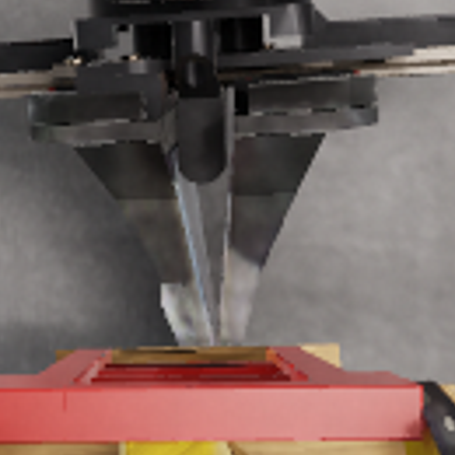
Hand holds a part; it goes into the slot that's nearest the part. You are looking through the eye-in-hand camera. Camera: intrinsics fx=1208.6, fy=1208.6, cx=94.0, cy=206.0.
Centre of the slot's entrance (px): (194, 379)
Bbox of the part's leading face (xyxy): [84, 350, 293, 375]
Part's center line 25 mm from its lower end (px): (189, 371)
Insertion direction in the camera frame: [0.17, 0.32, 0.93]
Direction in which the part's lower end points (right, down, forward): [0.07, 0.06, 1.00]
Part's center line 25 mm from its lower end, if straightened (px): (175, 336)
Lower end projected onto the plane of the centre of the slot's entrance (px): (192, 371)
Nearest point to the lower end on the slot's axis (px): (191, 371)
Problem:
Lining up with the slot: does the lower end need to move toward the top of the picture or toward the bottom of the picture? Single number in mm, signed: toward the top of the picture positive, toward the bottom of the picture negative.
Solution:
-1.7
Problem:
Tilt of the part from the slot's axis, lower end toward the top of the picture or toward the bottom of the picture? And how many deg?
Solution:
15° up
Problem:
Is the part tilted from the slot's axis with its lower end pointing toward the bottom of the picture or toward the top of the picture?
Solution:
Up
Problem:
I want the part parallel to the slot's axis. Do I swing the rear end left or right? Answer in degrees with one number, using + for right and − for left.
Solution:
-5
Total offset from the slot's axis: 1.8 mm
